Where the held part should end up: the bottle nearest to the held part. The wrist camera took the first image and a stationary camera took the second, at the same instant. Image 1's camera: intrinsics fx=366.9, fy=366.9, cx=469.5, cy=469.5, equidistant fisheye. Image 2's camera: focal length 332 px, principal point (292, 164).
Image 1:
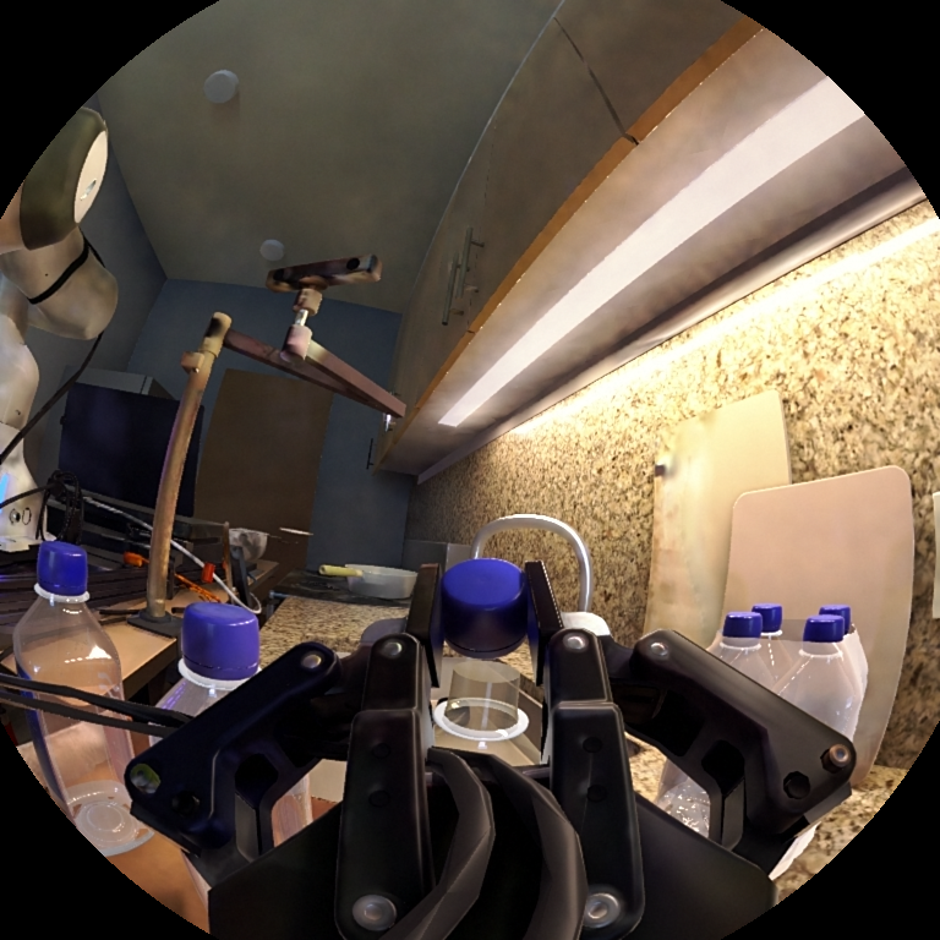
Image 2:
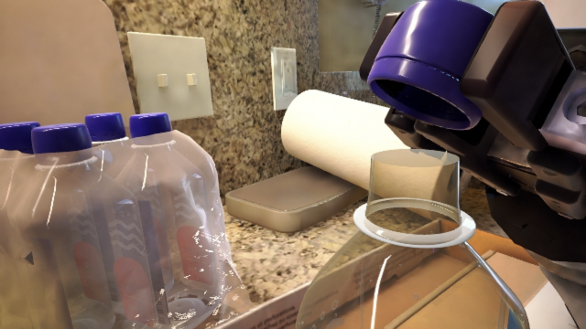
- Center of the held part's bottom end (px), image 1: (485, 629)
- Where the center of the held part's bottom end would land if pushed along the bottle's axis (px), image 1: (480, 668)
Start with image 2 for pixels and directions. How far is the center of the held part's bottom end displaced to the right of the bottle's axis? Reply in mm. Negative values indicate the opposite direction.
0.5
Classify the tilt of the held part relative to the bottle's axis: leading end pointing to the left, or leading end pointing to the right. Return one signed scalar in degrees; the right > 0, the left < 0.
-24
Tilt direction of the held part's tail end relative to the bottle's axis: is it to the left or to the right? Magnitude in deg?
24° right
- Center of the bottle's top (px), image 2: (413, 156)
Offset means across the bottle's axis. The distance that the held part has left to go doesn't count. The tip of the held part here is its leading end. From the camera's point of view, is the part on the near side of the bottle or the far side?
The near side.
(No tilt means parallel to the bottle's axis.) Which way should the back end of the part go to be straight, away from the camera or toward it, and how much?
Toward the camera, 21 degrees.
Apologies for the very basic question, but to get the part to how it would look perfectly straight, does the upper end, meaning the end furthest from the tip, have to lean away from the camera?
No
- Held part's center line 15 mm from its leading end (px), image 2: (444, 53)
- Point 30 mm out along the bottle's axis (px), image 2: (417, 42)
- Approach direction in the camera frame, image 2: [0.05, 0.97, 0.24]
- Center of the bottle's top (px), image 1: (486, 670)
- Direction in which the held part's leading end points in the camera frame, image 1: [0.04, 0.95, 0.32]
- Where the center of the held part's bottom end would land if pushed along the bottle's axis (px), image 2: (415, 158)
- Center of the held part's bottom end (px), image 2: (417, 105)
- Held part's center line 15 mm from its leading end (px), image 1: (484, 596)
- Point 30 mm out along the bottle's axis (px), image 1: (496, 586)
